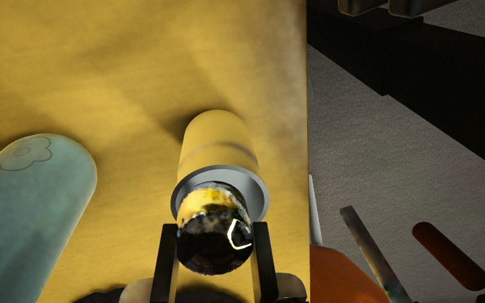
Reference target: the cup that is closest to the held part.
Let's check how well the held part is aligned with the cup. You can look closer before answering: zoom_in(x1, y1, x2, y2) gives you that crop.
zoom_in(110, 110, 300, 300)
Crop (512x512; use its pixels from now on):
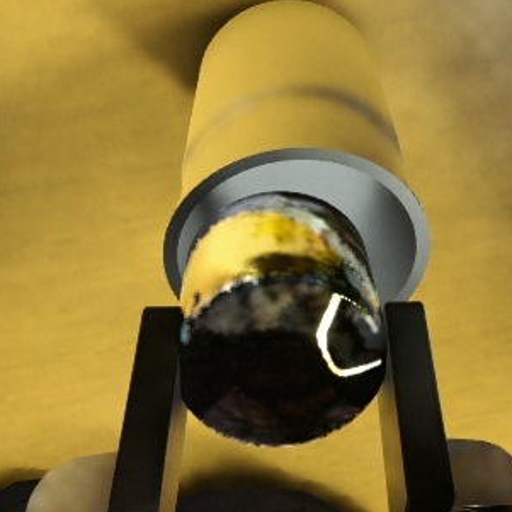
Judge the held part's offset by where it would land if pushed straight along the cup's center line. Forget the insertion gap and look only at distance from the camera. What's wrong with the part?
Too close to the camera.
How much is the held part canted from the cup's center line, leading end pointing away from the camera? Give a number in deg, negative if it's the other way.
9
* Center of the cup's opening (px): (298, 254)
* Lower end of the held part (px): (277, 269)
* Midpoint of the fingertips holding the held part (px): (283, 332)
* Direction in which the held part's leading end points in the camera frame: [-0.13, -0.39, 0.91]
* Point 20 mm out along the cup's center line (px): (302, 323)
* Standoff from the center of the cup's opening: 8 mm
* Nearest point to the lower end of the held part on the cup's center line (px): (300, 279)
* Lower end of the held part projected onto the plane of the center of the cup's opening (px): (277, 244)
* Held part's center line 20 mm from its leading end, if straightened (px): (279, 344)
